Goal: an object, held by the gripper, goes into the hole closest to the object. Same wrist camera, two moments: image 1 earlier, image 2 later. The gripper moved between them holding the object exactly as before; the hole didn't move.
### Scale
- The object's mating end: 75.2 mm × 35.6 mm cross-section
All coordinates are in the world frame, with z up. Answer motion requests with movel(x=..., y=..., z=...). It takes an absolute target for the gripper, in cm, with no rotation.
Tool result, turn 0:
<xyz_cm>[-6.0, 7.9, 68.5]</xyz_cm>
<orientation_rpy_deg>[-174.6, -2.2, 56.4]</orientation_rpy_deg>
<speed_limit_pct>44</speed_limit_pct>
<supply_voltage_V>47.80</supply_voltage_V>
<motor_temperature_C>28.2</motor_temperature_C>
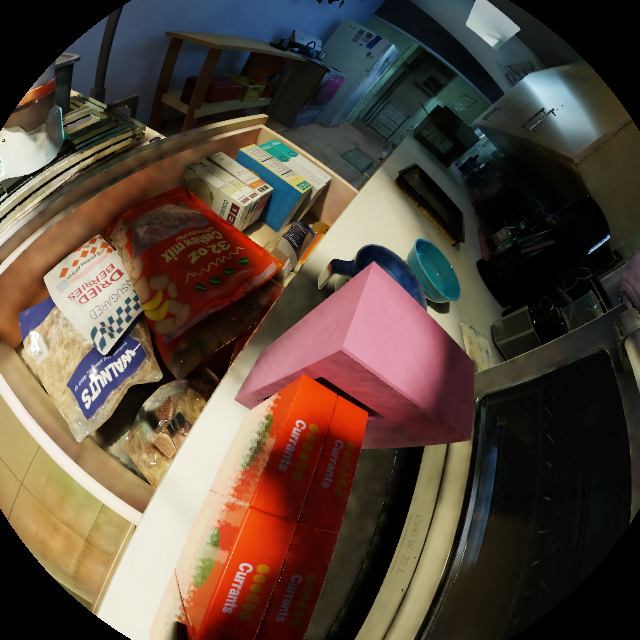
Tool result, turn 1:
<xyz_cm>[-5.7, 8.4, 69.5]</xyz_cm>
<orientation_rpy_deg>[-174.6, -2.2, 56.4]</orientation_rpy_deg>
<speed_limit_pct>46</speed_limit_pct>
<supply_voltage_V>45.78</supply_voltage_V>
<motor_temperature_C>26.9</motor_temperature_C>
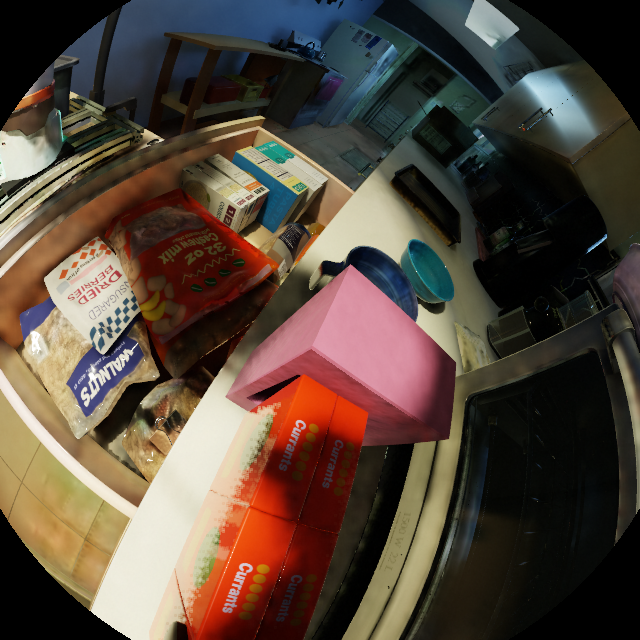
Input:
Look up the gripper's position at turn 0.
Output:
[-6.0, 7.9, 68.5]
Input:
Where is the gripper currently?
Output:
[-5.7, 8.4, 69.5]
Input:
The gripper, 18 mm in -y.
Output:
movel(x=-5.7, y=6.6, z=69.5)
